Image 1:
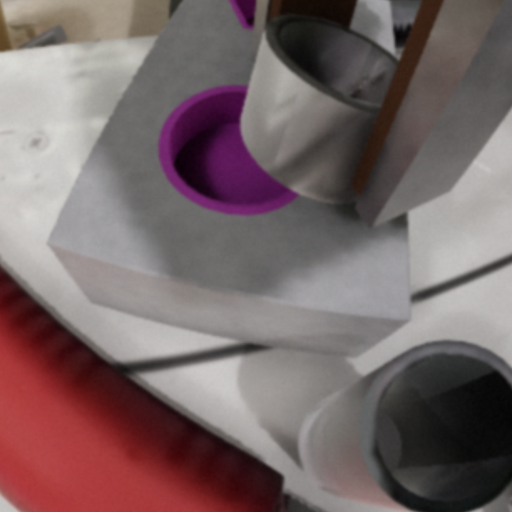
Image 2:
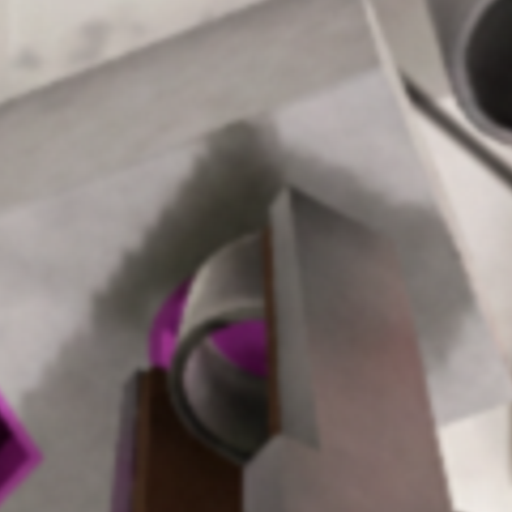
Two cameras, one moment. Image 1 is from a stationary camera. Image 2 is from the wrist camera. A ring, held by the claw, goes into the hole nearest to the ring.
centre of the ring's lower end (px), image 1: (311, 143)

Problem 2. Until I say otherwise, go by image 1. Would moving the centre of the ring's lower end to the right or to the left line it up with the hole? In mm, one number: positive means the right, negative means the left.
-13
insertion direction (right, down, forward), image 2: [-0.05, -0.43, 0.90]
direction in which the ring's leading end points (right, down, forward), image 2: [0.16, -0.37, 0.91]
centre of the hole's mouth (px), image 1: (240, 142)
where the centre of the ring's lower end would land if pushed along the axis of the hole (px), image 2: (278, 256)
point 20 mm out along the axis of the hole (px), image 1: (250, 64)
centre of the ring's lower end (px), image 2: (285, 311)
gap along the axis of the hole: 13 mm

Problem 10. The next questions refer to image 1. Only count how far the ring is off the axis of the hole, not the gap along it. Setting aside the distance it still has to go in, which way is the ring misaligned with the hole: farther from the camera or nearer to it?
Nearer

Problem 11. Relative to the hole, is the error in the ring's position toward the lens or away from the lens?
Toward the lens
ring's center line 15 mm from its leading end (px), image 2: (269, 378)

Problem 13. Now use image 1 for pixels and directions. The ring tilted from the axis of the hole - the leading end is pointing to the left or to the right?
left
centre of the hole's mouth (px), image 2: (261, 340)
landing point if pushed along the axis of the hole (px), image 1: (298, 186)
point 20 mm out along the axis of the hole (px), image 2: (271, 432)

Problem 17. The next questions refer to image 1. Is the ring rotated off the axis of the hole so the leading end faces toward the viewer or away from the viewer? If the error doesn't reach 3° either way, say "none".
toward

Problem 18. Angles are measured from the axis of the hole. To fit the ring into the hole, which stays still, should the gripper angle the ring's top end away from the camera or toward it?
Angle the top end 10 degrees toward the camera.
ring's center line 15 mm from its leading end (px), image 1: (347, 69)
